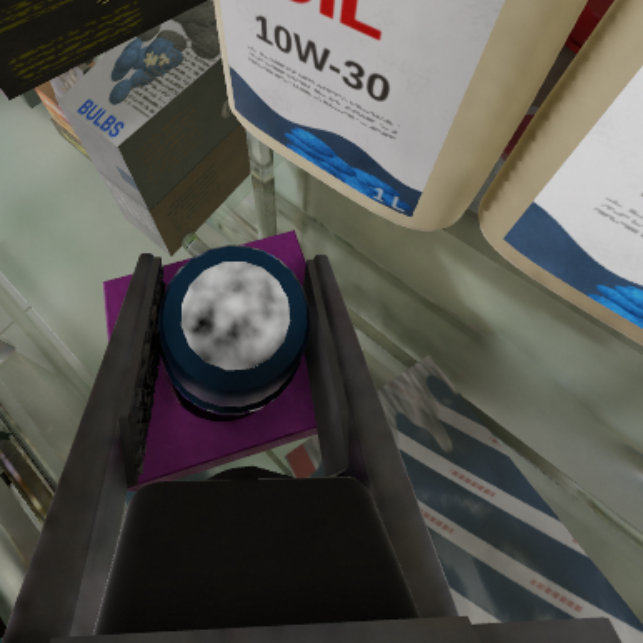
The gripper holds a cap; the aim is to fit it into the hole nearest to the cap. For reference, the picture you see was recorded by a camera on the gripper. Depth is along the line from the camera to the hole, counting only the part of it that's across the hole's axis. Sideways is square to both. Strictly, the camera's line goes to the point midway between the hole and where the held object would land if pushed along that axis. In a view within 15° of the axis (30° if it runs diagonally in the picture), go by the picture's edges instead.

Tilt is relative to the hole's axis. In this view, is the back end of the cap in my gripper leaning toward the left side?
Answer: No

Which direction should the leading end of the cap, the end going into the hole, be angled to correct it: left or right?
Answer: right

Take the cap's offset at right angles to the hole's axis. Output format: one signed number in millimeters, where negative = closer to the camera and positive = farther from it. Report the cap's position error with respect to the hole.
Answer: -4.1

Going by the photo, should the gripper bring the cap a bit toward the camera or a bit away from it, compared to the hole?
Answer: A bit away from the camera, 4.1 mm.

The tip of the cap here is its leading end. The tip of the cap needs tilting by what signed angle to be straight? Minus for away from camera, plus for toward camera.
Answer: +4°

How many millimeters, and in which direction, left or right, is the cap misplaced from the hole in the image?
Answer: 3.6 mm, right
